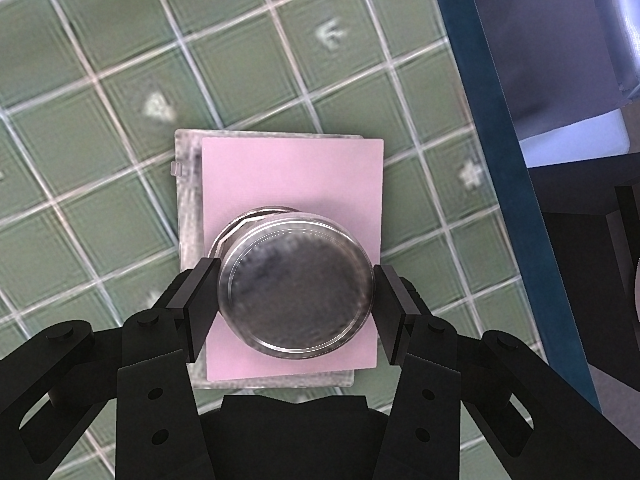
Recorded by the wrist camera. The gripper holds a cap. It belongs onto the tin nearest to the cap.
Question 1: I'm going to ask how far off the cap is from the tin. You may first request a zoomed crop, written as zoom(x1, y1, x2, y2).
zoom(60, 160, 380, 480)
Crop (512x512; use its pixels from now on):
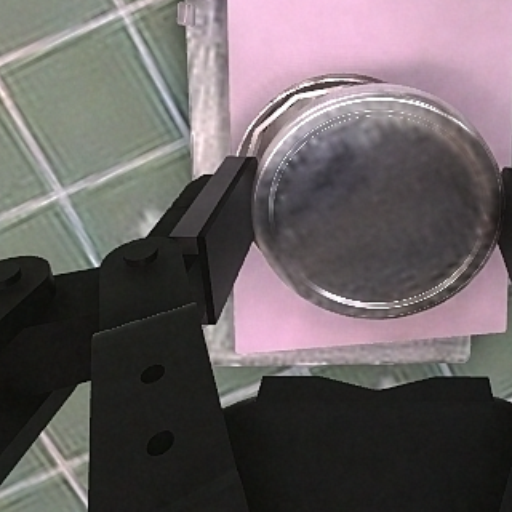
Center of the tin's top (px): (342, 186)
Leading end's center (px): (380, 200)
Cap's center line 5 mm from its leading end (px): (380, 209)
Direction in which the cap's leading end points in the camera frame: [-0.06, -0.30, 0.95]
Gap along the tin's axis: 8.5 mm
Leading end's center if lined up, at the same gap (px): (340, 195)
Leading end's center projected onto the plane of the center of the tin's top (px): (380, 192)
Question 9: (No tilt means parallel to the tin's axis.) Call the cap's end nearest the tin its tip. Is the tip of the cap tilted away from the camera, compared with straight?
No
